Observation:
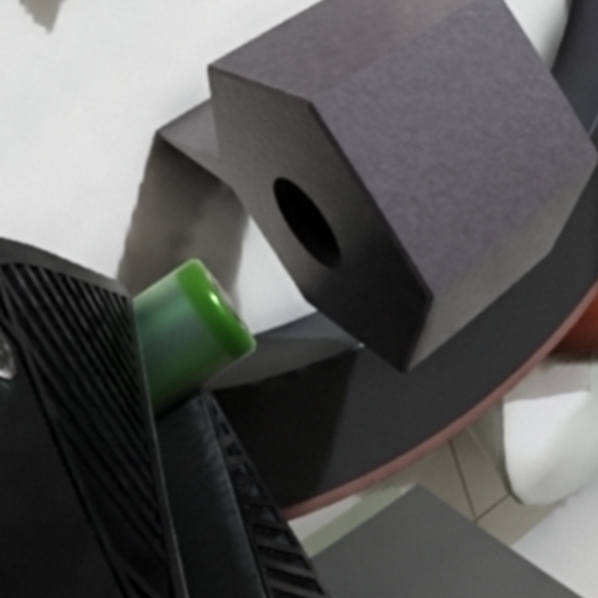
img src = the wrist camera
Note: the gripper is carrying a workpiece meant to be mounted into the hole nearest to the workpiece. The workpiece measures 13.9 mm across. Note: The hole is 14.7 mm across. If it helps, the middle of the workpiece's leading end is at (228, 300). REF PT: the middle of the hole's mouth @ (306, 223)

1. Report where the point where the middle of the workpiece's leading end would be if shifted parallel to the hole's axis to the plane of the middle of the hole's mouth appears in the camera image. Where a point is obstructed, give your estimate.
(323, 235)
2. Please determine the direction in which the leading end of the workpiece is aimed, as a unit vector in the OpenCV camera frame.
[0.82, -0.57, 0.03]
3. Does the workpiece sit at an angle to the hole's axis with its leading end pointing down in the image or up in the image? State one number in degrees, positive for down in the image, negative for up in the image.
0
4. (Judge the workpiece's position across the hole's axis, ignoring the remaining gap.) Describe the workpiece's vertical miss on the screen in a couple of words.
Too far down
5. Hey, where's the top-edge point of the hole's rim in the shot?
(275, 179)
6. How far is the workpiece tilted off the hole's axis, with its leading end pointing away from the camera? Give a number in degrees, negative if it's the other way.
-14
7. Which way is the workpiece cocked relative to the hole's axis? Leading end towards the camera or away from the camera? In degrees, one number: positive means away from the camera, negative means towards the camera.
-14
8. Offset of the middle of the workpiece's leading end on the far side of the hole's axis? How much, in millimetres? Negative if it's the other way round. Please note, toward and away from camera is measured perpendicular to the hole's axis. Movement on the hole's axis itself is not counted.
-3.1
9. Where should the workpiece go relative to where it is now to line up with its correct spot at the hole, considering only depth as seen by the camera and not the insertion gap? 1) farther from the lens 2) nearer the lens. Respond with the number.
1
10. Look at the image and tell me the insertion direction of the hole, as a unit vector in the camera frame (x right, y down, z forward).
[0.81, -0.52, 0.27]
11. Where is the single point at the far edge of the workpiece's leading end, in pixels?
(231, 298)
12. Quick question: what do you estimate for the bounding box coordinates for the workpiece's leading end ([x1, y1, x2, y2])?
[197, 255, 260, 346]
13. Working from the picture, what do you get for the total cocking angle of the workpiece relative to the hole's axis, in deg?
14
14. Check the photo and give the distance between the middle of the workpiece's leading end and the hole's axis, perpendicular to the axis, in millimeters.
4.0
